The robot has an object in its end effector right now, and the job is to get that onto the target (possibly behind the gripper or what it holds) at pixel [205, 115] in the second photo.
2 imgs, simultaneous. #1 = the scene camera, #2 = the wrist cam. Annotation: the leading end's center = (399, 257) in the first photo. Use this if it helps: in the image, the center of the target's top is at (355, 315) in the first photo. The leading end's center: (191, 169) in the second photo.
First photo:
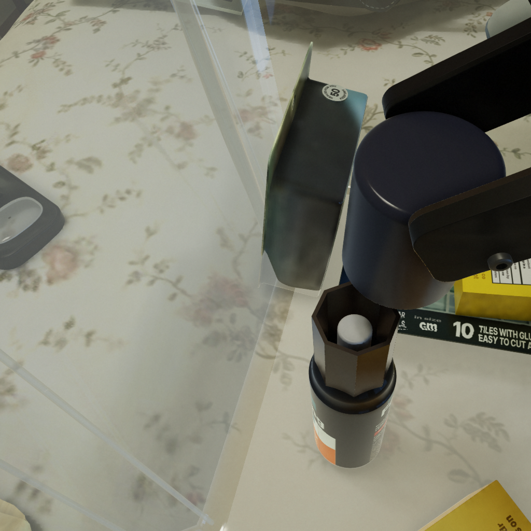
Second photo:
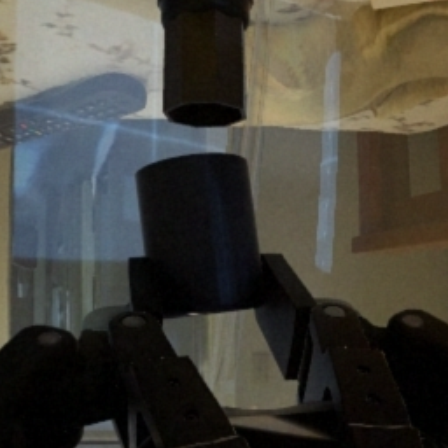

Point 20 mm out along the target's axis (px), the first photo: (358, 281)
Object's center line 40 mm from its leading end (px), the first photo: (426, 172)
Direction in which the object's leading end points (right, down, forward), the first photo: [0.07, 0.48, 0.88]
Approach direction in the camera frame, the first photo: [0.11, 0.59, 0.80]
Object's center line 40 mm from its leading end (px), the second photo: (207, 300)
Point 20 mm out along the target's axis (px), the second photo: (205, 173)
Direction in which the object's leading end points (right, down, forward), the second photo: [-0.12, -0.99, 0.08]
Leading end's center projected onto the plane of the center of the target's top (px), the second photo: (191, 101)
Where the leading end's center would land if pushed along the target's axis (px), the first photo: (393, 296)

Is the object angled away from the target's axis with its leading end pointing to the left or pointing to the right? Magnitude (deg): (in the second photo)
Left, 8 degrees

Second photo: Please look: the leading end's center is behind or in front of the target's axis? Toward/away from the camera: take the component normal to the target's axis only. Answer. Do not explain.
In front

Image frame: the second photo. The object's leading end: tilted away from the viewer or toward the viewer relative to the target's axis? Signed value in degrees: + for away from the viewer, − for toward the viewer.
1
